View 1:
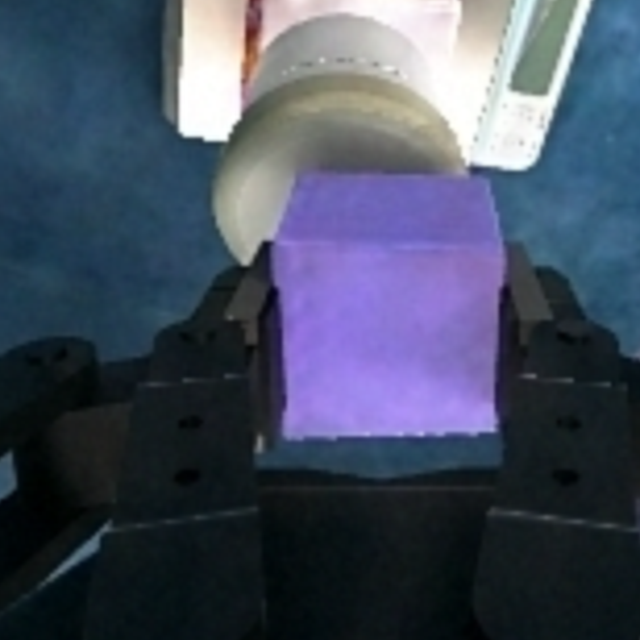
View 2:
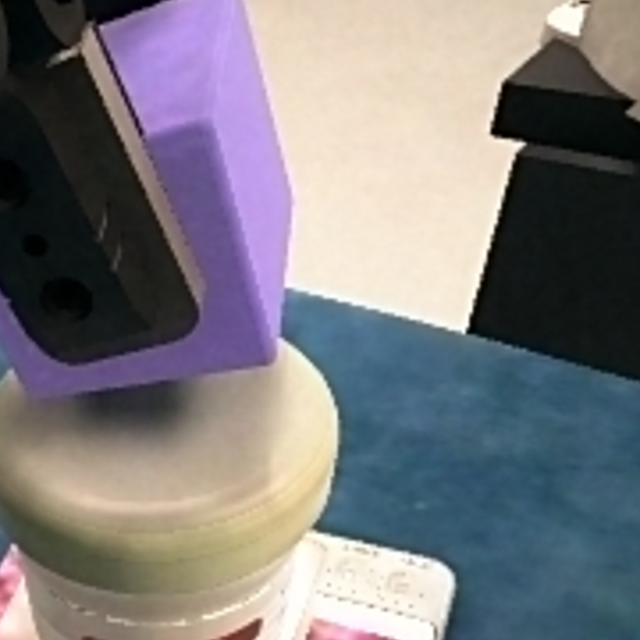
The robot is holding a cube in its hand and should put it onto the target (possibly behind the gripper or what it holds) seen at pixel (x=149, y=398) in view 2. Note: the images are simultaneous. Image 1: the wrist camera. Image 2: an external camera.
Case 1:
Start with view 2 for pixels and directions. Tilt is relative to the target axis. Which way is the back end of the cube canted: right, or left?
It's canted left.

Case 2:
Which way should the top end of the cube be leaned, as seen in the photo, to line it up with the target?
Right

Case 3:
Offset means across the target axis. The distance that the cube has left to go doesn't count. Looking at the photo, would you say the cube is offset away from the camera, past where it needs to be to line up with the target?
Yes

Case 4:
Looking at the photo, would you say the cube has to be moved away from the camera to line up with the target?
No

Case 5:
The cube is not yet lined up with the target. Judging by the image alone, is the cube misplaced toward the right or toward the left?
Toward the right

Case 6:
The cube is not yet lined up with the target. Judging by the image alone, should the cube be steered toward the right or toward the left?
Toward the left

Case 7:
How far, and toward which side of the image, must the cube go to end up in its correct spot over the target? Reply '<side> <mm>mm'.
left 2mm
